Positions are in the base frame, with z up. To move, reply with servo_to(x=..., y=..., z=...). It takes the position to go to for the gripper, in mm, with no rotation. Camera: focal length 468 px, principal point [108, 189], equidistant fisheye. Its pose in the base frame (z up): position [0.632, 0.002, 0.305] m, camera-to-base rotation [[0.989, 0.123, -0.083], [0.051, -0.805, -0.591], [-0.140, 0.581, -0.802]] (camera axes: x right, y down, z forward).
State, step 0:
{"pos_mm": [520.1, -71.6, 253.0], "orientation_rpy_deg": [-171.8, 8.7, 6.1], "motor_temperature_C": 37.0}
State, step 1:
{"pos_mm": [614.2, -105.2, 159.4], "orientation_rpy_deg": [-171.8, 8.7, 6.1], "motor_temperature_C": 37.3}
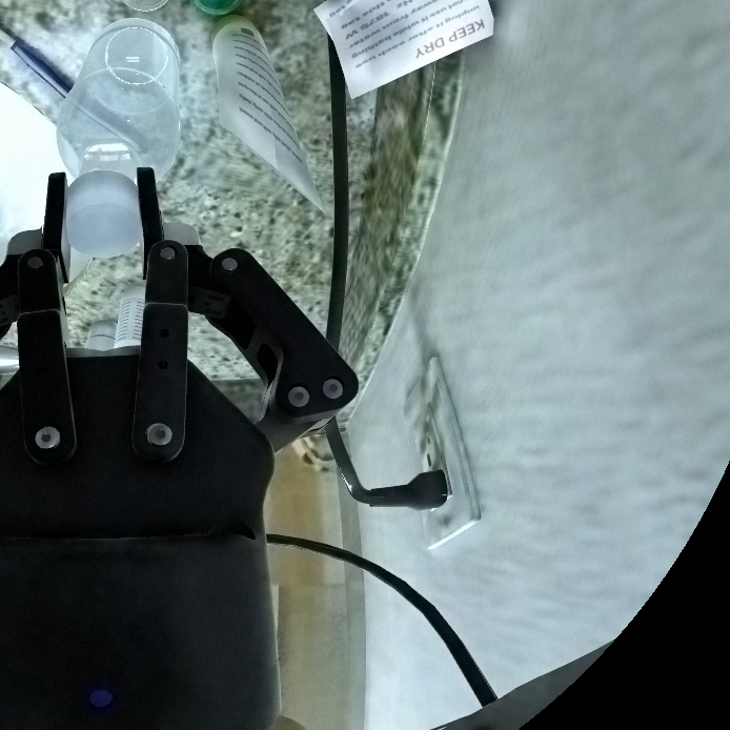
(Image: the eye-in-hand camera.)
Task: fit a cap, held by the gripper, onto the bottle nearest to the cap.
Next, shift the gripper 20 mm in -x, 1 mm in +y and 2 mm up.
servo_to(x=594.2, y=-104.2, z=161.4)
